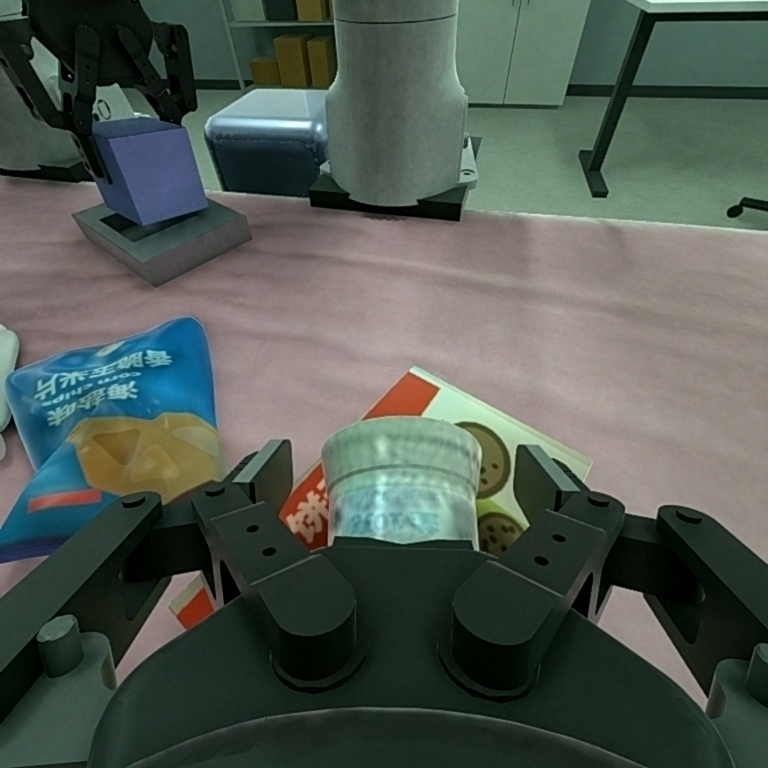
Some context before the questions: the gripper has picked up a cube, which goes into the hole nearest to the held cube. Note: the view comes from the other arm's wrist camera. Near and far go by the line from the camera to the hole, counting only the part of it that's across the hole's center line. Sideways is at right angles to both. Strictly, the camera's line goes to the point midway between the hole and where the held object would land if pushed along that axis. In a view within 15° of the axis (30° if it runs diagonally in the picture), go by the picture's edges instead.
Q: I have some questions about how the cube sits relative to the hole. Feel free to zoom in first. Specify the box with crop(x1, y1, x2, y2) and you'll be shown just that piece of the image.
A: crop(70, 90, 280, 300)
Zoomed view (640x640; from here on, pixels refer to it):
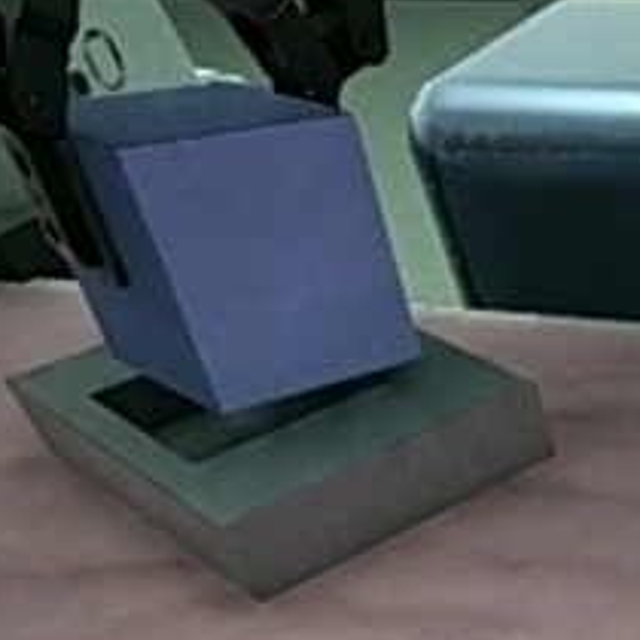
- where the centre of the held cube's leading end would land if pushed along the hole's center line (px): [278, 378]

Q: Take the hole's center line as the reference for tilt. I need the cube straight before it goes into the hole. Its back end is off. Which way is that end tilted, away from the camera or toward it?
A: Away from the camera.

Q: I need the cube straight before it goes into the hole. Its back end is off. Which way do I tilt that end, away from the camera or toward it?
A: Toward the camera.

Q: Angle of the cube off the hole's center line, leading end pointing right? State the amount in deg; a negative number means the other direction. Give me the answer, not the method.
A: -6

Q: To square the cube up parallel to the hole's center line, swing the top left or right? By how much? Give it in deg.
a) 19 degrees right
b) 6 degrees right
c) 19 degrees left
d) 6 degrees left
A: d

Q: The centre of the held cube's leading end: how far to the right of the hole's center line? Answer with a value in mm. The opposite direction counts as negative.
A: 11.7

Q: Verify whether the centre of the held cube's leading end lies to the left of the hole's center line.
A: no
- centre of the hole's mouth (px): [240, 387]
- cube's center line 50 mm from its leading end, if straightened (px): [187, 186]
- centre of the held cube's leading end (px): [269, 358]
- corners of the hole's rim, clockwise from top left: [86, 395], [280, 320], [394, 378], [194, 465]
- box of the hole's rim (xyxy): [86, 320, 394, 465]
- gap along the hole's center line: 6.3 mm

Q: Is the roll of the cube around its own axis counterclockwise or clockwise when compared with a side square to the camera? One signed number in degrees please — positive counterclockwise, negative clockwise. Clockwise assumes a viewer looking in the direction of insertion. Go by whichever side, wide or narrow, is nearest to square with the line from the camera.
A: 22
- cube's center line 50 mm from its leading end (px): [204, 181]
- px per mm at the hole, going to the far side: 1.3
